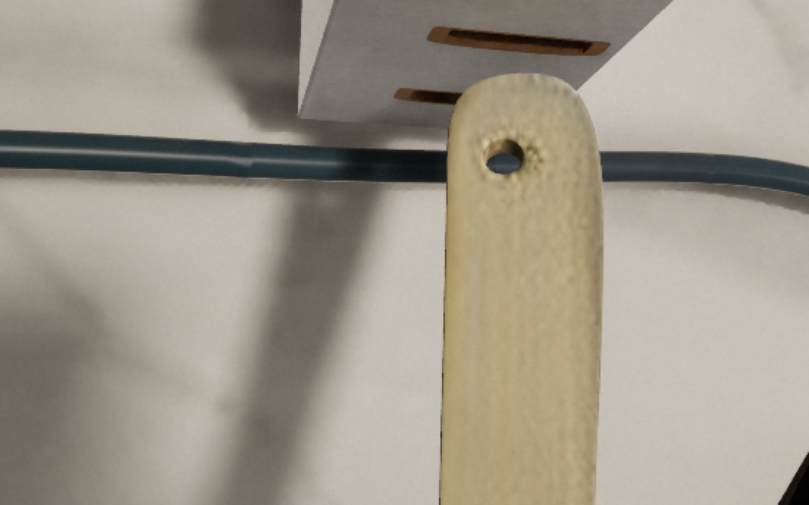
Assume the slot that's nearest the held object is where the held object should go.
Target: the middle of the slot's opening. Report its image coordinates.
(518, 43)
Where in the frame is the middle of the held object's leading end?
(521, 79)
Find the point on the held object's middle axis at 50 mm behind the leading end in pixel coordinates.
(524, 331)
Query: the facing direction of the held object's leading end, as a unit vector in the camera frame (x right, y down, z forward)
[0.01, -0.90, 0.44]
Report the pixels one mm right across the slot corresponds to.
5.2
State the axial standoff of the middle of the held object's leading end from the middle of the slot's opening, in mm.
8.2 mm
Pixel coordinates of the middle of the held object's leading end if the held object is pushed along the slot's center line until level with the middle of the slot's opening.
(520, 38)
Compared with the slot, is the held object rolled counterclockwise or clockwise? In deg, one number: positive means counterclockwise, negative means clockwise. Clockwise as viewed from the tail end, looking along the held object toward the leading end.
16
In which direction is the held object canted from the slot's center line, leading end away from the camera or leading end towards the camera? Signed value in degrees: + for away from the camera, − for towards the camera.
12
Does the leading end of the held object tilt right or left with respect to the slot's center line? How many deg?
0 degrees
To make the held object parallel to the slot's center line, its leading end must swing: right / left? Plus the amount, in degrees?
0 degrees
